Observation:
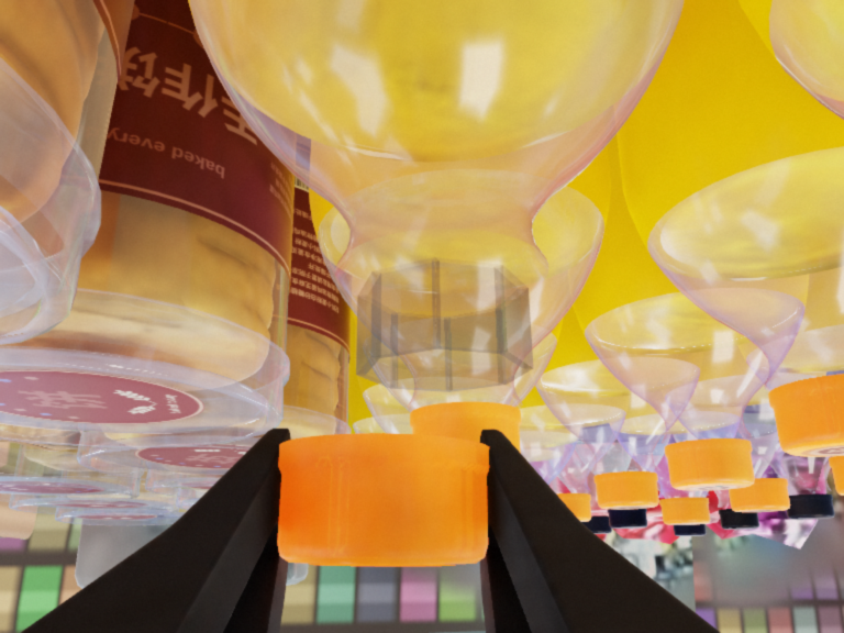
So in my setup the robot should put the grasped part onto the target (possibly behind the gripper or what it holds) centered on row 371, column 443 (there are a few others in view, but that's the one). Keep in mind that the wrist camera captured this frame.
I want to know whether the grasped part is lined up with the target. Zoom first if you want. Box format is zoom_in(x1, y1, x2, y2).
zoom_in(150, 143, 640, 633)
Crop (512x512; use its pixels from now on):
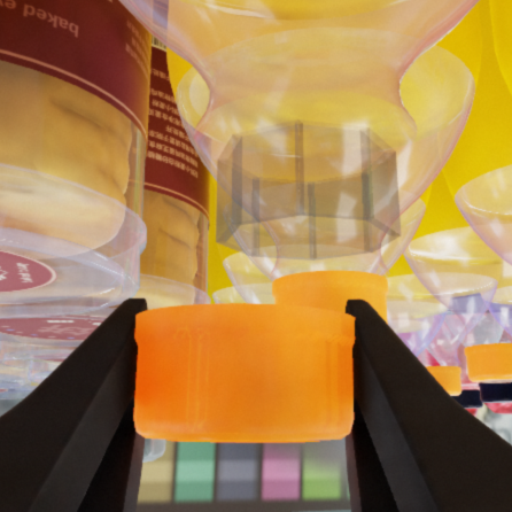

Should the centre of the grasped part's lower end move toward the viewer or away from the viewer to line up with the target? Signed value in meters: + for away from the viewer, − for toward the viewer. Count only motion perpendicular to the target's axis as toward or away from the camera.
-0.0057

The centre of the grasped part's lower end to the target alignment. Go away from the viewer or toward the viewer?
Toward

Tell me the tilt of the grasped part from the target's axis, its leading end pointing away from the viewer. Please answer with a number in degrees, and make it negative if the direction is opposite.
-1

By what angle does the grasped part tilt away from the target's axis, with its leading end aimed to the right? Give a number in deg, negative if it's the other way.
1
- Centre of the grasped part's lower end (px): [246, 320]
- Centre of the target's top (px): [307, 239]
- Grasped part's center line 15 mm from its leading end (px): [244, 429]
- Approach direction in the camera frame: [-0.01, -0.94, 0.33]
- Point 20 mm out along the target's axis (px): [310, 384]
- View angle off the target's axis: 75°
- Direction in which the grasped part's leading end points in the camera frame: [0.01, -0.95, 0.31]
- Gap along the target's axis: 0.0105 m
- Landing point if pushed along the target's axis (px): [246, 249]
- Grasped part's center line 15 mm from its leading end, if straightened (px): [245, 429]
